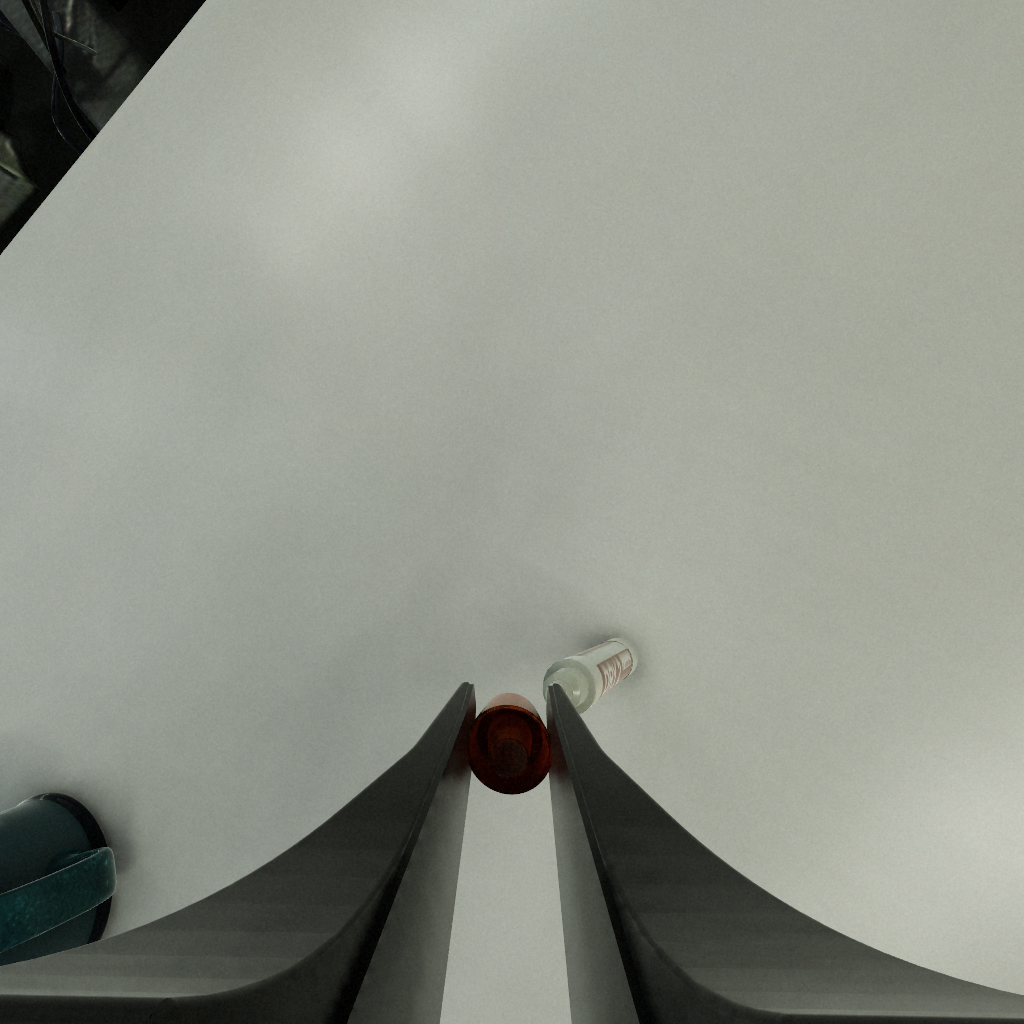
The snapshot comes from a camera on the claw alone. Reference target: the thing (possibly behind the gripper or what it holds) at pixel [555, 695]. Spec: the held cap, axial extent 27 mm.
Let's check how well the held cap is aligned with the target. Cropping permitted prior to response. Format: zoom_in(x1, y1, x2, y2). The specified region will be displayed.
zoom_in(420, 600, 620, 800)
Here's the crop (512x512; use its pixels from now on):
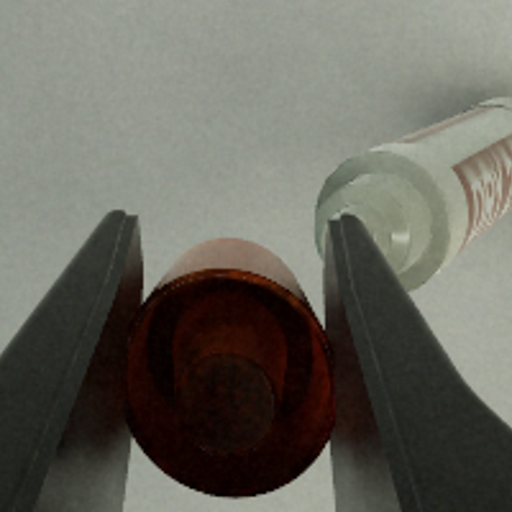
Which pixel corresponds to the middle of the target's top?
(347, 244)
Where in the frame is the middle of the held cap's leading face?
(232, 313)
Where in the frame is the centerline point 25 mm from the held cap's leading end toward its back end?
(210, 404)
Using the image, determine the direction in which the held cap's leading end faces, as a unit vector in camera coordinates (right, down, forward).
[0.07, 0.07, 1.00]
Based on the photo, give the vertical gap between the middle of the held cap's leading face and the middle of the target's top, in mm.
24.0 mm
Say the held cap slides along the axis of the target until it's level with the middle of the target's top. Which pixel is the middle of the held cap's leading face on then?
(298, 269)
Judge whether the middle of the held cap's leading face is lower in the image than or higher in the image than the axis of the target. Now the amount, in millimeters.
Lower, 3.0 mm
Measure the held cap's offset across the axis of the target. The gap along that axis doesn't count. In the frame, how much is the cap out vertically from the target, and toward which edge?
3.0 mm, toward the bottom edge
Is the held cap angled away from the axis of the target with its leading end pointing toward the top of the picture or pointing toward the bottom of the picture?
Up
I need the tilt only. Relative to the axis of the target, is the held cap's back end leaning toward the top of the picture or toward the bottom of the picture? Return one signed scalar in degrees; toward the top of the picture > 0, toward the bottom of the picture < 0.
-4.4
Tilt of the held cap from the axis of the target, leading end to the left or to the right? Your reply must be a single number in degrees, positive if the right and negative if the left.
-13.9
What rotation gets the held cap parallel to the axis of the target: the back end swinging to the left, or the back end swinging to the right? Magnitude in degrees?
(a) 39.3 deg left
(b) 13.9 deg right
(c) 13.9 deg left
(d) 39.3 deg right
c
